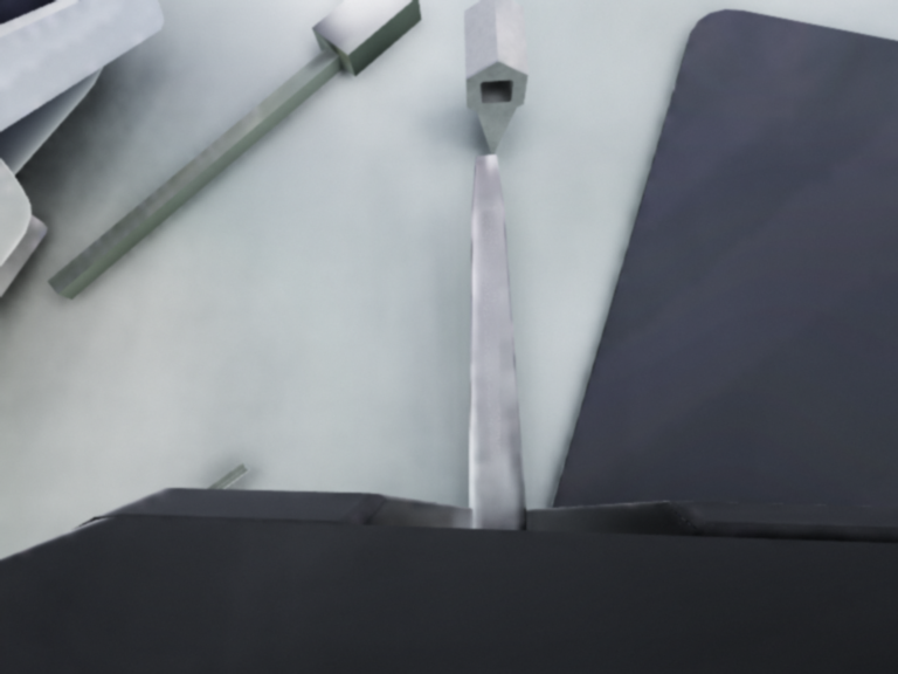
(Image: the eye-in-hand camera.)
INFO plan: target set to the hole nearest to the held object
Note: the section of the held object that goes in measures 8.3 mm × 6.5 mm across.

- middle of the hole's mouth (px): x=496, y=92
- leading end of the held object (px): x=486, y=160
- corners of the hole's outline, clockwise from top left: x=480, y=82, x=513, y=79, x=511, y=101, x=480, y=103
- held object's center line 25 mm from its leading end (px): x=489, y=245
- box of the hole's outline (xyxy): [480, 79, 513, 103]
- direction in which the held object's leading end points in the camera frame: [-0.01, -0.98, 0.21]
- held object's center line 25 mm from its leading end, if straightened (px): x=489, y=243
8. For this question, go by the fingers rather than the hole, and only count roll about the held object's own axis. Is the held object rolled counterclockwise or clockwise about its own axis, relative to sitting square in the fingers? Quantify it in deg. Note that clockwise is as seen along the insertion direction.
2 degrees counterclockwise
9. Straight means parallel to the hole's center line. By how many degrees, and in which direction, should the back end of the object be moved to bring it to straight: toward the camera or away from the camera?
3°, toward the camera
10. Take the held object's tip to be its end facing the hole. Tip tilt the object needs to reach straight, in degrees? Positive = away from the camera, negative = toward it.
+3°
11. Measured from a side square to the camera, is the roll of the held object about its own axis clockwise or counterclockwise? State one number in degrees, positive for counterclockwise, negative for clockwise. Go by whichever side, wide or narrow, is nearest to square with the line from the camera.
1
